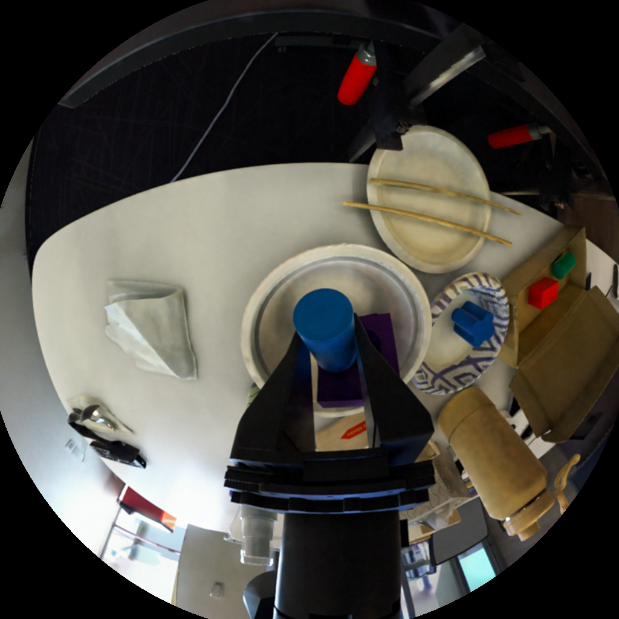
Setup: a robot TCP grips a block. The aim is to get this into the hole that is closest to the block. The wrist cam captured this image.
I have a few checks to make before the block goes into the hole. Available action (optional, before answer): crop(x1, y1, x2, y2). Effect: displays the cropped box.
crop(240, 260, 410, 430)
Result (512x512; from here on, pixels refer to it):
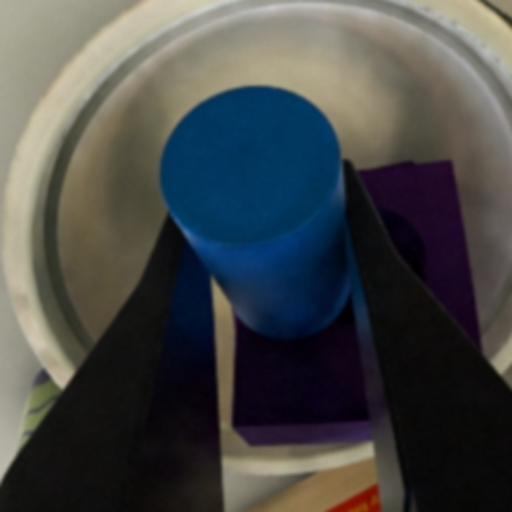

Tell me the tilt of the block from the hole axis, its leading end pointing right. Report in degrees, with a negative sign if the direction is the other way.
-1

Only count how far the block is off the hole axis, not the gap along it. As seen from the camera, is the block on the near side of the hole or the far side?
near

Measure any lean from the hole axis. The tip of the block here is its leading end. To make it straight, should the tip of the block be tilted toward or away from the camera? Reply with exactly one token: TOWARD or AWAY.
TOWARD

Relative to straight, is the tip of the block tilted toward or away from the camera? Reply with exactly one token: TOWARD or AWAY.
AWAY

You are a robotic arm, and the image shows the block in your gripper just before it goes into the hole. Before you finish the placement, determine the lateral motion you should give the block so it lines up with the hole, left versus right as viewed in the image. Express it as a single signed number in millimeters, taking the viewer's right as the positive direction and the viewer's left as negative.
+17.7 mm

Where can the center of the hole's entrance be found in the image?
(361,262)

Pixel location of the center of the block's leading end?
(289,279)

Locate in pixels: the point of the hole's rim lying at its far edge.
(346,207)

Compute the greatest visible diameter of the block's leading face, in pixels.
124 px

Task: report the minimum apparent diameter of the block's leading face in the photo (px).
116 px

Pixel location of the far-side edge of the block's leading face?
(277,224)

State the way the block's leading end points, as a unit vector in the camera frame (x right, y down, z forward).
[0.21, 0.49, 0.84]

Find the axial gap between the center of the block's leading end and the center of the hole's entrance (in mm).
3.4 mm

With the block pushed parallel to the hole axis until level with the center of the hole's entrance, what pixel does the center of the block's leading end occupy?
(291,285)
